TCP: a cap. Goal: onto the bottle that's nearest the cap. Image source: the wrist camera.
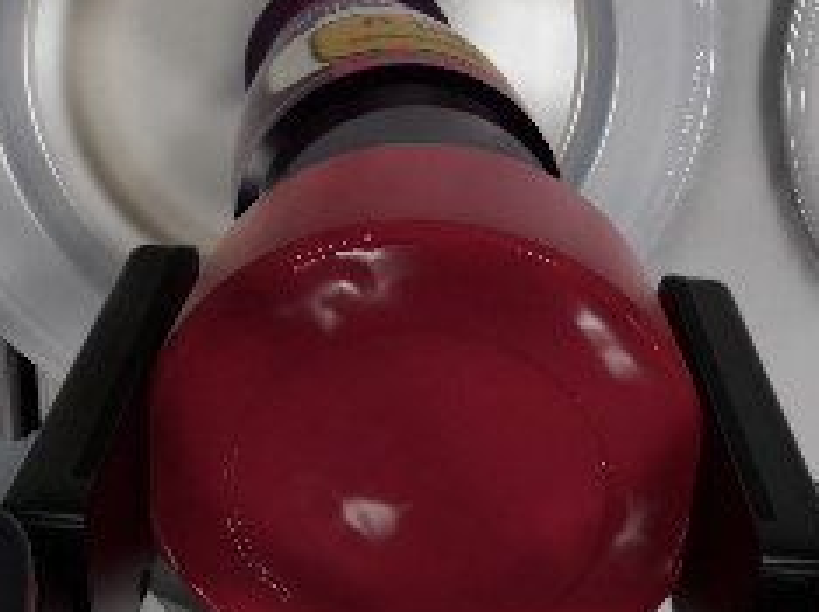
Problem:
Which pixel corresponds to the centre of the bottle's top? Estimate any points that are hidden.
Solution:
[413, 258]

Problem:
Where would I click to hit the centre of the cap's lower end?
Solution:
[423, 369]

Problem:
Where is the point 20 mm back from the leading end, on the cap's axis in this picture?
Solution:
[417, 489]

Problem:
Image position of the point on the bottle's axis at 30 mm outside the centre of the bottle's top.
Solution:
[449, 372]

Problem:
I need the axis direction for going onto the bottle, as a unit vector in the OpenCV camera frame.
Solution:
[-0.10, -0.33, 0.94]

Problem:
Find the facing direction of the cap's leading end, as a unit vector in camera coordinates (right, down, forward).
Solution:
[0.06, -0.35, 0.94]

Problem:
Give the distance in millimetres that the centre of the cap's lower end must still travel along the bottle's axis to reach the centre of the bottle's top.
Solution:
32.3 mm

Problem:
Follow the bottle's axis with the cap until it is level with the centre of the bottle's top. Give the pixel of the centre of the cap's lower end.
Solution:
[389, 246]

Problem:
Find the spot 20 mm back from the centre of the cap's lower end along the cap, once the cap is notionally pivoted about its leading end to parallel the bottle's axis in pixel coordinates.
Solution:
[455, 486]

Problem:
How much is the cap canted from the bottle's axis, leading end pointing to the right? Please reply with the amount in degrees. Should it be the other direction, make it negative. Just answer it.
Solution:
9

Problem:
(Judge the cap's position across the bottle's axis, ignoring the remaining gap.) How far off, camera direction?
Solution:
2.6 mm too close to the camera.

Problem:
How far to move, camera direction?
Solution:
2.6 mm away from the camera.
